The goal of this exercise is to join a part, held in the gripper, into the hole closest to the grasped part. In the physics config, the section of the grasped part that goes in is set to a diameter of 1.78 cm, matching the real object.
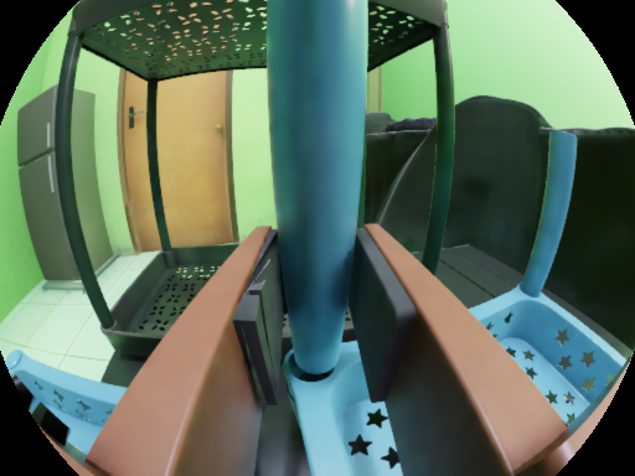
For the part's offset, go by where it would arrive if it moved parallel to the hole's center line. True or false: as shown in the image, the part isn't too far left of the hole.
True
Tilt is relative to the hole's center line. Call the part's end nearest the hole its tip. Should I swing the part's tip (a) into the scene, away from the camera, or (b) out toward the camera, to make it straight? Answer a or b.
b
